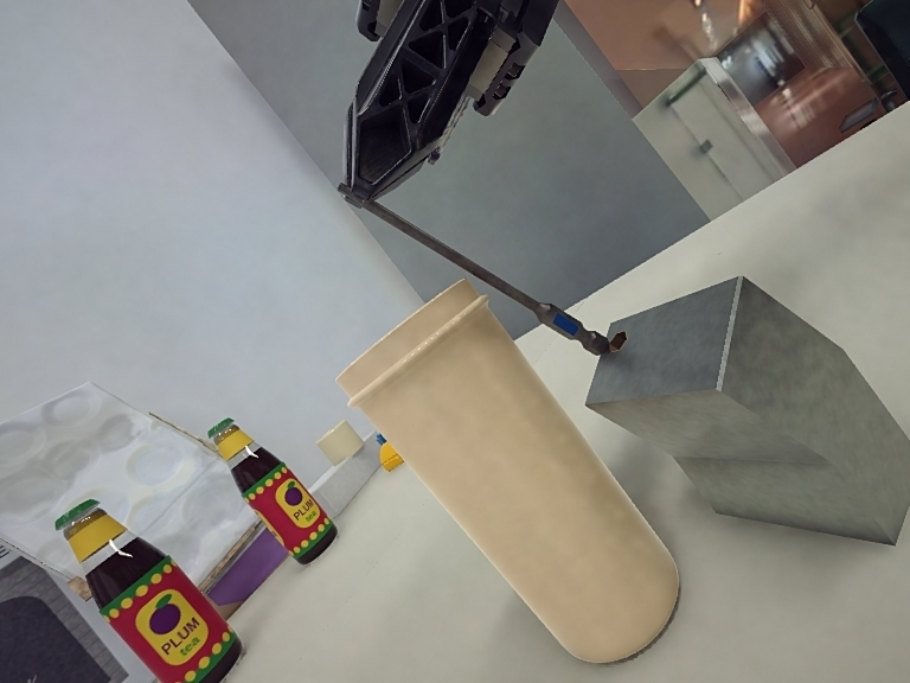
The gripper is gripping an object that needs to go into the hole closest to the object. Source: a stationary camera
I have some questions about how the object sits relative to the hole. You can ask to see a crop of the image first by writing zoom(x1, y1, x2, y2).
zoom(510, 290, 650, 430)
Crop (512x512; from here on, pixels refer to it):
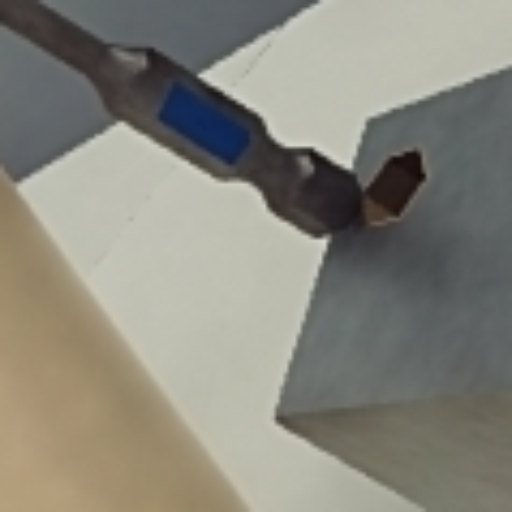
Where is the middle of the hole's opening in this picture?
(393, 187)
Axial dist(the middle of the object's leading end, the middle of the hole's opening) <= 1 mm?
yes
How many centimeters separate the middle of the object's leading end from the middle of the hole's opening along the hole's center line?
0.05 cm
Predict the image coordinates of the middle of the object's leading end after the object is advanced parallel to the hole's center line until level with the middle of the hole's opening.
(346, 214)
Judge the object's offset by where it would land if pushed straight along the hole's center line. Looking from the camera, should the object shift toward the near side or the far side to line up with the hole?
Near side
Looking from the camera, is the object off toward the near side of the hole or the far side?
Far side
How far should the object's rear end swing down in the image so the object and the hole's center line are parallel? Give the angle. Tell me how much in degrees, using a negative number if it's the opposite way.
0
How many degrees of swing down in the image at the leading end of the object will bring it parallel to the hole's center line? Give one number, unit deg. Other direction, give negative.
0
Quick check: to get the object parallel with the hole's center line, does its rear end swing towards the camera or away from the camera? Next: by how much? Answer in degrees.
0°
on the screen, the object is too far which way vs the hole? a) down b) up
a
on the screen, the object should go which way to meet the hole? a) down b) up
b
